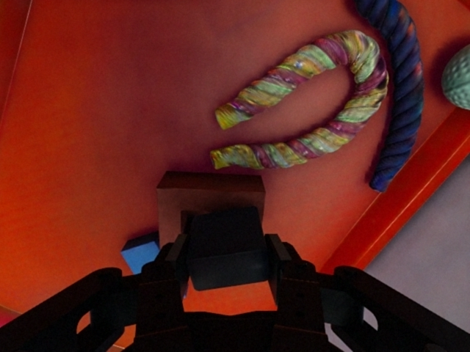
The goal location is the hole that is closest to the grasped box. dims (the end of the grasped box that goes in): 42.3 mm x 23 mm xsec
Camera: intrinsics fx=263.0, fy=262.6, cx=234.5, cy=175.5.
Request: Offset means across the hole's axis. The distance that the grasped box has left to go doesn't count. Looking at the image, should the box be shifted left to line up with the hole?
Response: Yes

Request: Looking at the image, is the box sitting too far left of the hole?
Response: No

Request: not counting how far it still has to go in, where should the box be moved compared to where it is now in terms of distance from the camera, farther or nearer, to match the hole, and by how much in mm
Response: farther, 4.5 mm

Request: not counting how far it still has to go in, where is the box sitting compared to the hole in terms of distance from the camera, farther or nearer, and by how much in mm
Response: nearer, 4.5 mm

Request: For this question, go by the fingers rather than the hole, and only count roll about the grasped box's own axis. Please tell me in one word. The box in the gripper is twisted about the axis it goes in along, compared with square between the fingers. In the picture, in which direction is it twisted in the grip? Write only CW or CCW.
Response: CCW

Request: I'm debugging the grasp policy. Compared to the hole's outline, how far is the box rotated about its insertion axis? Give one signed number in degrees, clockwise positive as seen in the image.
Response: -13.5°

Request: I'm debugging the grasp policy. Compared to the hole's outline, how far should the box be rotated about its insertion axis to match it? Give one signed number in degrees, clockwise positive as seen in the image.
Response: 13.5°

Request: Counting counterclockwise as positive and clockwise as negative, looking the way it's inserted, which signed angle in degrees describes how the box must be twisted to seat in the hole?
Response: -13.5°
